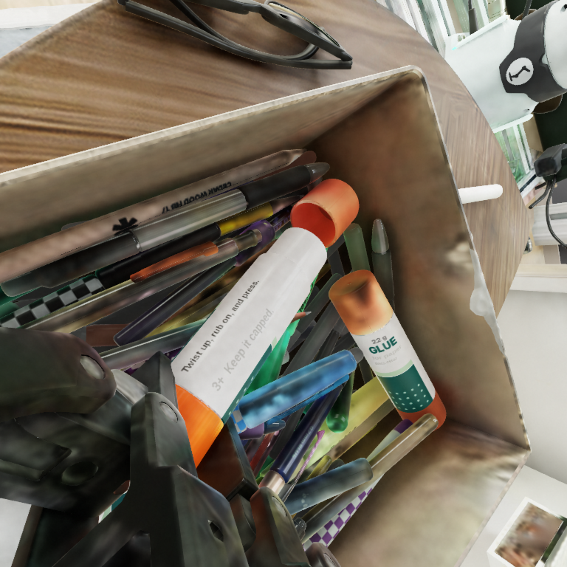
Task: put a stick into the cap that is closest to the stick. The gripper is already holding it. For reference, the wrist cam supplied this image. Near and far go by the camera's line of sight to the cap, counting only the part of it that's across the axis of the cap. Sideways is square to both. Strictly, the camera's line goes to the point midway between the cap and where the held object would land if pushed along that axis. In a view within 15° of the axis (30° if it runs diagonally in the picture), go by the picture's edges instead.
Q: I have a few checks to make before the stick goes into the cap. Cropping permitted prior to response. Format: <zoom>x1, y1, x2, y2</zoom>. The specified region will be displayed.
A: <zoom>130, 140, 390, 400</zoom>
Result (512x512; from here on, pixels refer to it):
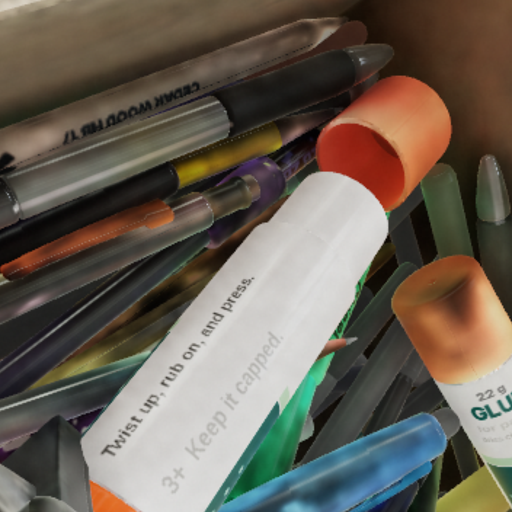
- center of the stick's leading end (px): (341, 213)
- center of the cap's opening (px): (360, 168)
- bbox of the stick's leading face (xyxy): [297, 171, 387, 251]
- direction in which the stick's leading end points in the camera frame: [0.49, -0.68, 0.54]
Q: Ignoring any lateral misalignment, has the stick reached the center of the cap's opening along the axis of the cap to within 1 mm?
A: no
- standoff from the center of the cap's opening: 15 mm
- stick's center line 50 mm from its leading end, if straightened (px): (204, 359)
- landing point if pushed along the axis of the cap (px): (373, 180)
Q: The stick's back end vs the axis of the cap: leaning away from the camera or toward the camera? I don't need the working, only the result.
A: away
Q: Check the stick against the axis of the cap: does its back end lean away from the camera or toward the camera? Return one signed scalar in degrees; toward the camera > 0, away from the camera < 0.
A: -2
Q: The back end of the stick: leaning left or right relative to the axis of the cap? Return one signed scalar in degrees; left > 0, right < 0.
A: -5
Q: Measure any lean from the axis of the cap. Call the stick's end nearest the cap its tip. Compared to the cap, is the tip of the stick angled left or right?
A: Left.
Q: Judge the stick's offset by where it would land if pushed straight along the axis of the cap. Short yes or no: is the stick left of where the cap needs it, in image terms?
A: No
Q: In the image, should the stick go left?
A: Yes
